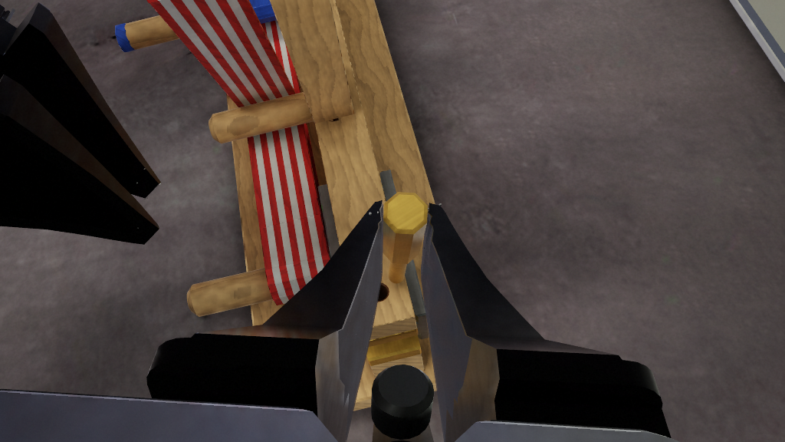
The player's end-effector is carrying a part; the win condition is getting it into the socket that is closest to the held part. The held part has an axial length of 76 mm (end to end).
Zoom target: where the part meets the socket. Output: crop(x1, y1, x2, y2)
crop(340, 220, 460, 340)
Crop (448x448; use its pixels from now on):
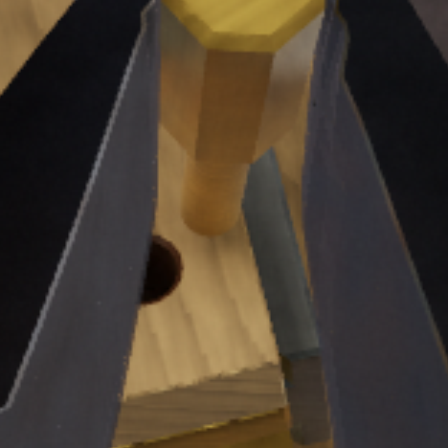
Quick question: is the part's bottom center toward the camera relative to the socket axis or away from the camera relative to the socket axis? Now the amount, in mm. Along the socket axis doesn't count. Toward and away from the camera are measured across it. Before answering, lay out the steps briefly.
Bottom at [209, 210], socket at [143, 268]
Gap along the axis ≈ 1.9 mm
Pushed straight in, it lands at [211, 218]
Its miss has a component of 32.4 px away from the camera
Scale that way ≈ 9.12 px/mm
Offset = 32.4 / 9.12 = 3.6 mm
Answer: Away, 3.6 mm
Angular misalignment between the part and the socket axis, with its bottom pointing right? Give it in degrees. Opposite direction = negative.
-4
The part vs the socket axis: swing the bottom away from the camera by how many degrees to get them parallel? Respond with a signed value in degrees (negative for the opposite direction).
-14
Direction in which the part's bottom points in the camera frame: [-0.03, 0.30, 0.95]
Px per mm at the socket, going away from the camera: 9.2
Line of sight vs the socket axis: 25°
